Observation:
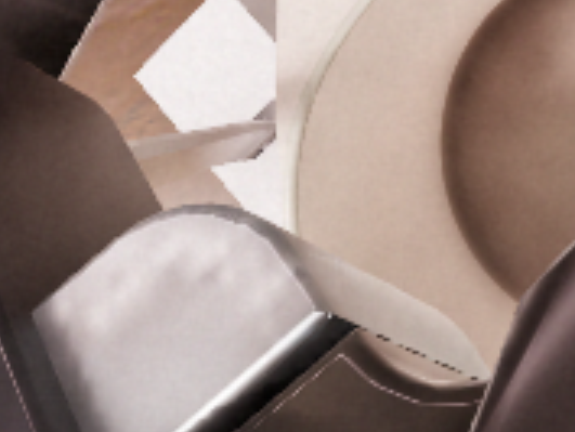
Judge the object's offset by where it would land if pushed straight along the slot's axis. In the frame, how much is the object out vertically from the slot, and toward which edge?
1.8 mm, toward the bottom edge

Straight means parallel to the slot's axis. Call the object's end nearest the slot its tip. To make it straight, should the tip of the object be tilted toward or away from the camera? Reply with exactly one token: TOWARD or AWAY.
TOWARD
